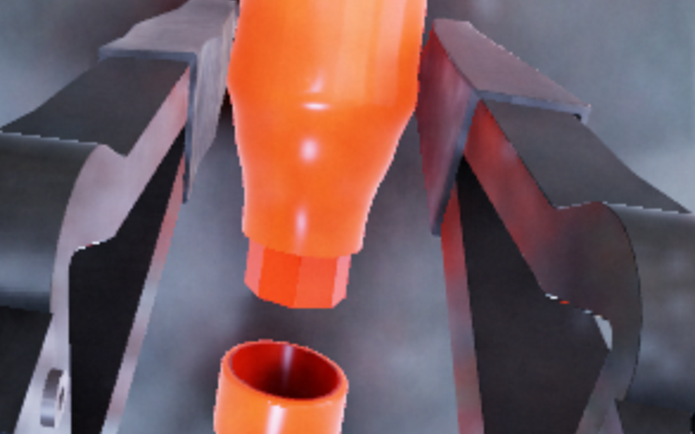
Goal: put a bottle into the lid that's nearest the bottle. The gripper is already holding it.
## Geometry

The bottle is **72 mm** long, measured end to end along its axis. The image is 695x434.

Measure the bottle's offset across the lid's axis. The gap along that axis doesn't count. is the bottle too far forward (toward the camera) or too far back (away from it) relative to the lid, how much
too far back, 2 mm
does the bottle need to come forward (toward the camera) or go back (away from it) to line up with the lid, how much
forward, 2 mm
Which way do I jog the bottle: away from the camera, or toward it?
toward
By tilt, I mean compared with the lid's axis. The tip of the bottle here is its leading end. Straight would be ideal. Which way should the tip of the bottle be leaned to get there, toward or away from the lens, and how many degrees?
Away from the lens, 2°
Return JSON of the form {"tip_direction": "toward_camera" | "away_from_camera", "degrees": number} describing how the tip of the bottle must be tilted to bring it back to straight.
{"tip_direction": "away_from_camera", "degrees": 2}
